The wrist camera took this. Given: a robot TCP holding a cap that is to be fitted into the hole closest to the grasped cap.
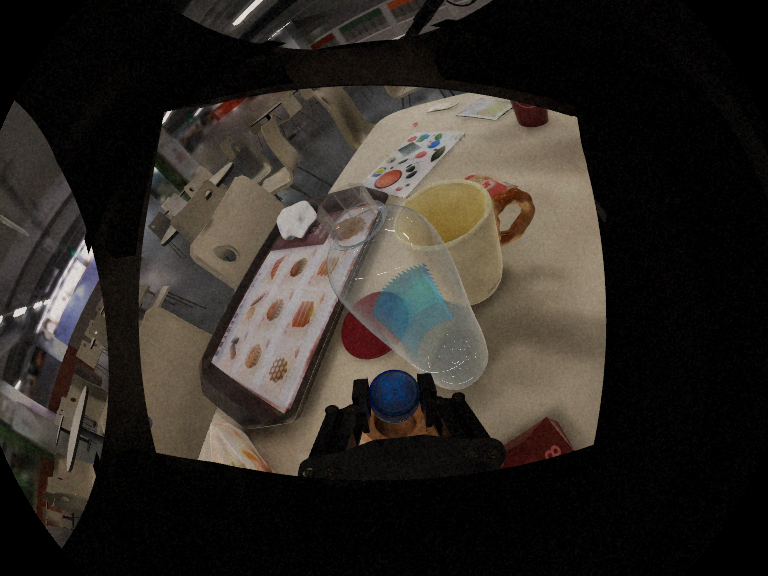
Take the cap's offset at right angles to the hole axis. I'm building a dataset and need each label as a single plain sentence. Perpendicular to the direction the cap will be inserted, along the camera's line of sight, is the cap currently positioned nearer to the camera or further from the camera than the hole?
It is positioned nearer to the camera.
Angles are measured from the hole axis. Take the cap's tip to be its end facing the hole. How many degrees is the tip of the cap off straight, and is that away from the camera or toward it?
7°, away from the camera
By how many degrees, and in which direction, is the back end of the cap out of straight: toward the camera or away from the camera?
7°, toward the camera
